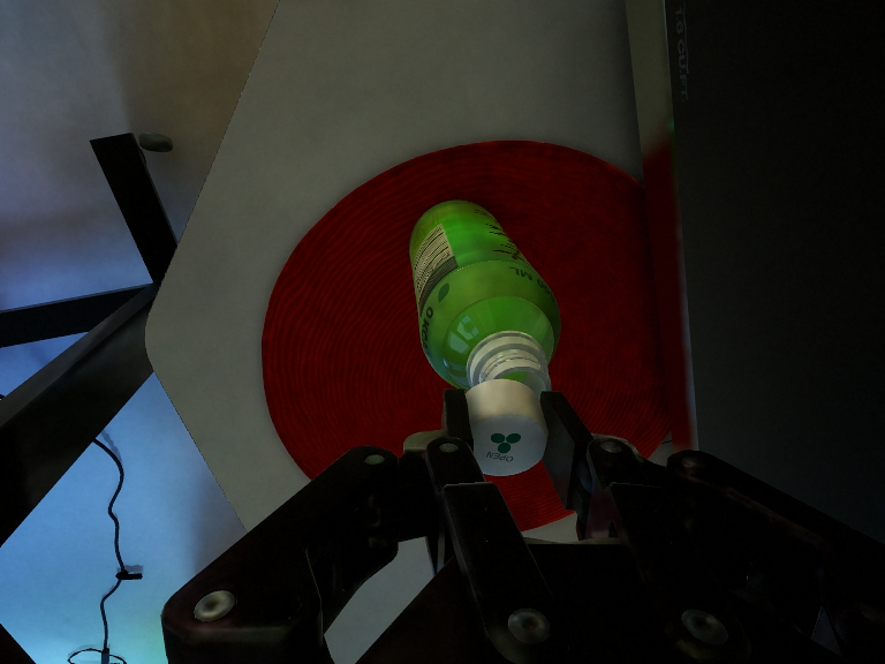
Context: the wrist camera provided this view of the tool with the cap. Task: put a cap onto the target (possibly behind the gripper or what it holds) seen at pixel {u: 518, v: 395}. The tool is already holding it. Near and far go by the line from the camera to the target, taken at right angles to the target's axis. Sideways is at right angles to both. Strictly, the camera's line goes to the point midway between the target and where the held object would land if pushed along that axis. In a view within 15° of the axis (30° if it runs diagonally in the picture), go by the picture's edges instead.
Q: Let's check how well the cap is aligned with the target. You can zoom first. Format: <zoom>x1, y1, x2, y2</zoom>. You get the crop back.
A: <zoom>440, 330, 640, 530</zoom>
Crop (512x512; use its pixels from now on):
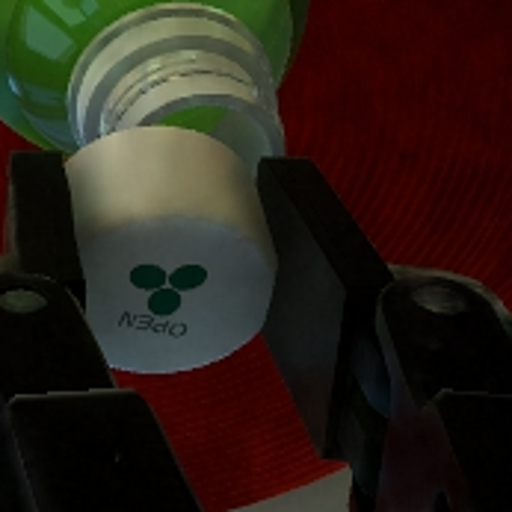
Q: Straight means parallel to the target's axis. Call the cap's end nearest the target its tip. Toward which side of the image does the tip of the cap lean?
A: Right
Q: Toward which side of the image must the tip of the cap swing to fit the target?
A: Left
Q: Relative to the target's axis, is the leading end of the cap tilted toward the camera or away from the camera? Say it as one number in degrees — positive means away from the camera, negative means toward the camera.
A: -5
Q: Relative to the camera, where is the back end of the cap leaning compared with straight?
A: Away from the camera
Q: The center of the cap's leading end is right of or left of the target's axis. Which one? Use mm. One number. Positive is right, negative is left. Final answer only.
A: -8.7
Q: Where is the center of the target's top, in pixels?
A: (200, 168)
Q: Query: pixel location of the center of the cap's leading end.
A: (148, 207)
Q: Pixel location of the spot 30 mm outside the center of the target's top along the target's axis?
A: (257, 303)
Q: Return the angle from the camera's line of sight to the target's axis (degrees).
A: 36 deg
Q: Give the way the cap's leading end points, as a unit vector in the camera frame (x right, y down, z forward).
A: [-0.03, -0.53, 0.85]
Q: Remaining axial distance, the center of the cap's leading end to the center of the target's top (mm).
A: 5.5 mm
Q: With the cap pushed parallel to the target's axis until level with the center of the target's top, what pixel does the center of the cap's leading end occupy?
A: (141, 185)
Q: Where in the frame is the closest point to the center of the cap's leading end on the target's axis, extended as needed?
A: (209, 190)
